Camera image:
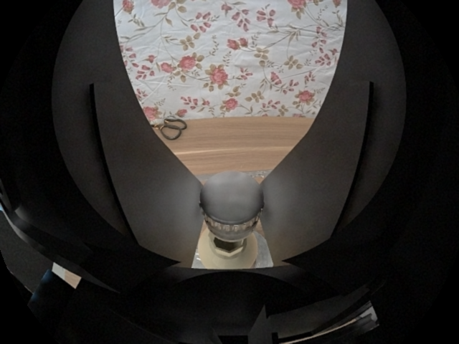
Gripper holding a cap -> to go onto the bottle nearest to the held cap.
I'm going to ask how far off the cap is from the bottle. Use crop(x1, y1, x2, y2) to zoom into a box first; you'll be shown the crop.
crop(170, 170, 270, 270)
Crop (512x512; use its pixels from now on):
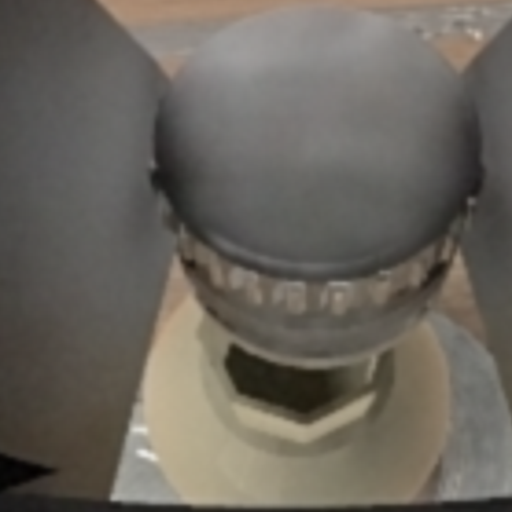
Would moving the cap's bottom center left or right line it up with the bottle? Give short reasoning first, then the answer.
Bottom at (316, 244), bottle at (299, 326)
Gap along the axis ≈ 14.5 mm
Pushed straight on, it lands at (315, 277)
Its miss has a component of 17.2 px right
Scale that way ≈ 7.22 px/mm
Offset = 17.2 / 7.22 = 2.4 mm
Answer: Left
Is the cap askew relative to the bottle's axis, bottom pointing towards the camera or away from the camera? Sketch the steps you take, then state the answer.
If it were straight, the cap would be seen about 19° from end-on
It's seen about 24° from end-on
Its upper end leans 24 - 19 = 5° away from the camera, so its bottom points towards the camera
Answer: Towards
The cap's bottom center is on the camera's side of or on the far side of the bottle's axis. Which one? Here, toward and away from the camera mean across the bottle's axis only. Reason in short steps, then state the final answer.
Bottom at (316, 244), bottle at (299, 326)
Gap along the axis ≈ 14.5 mm
Pushed straight on, it lands at (315, 277)
Its miss has a component of 49.2 px away from the camera
Scale that way ≈ 6.79 px/mm
Offset = 49.2 / 6.79 = 7.2 mm
Answer: Far side
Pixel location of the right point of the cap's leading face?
(447, 241)
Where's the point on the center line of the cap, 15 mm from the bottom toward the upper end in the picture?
(316, 190)
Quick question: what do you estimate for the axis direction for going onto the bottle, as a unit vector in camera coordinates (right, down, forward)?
[0.00, 0.57, 0.82]
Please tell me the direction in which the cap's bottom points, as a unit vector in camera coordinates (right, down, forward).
[0.01, 0.64, 0.77]
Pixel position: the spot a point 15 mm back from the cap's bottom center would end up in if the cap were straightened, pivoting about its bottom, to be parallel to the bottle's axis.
(317, 200)
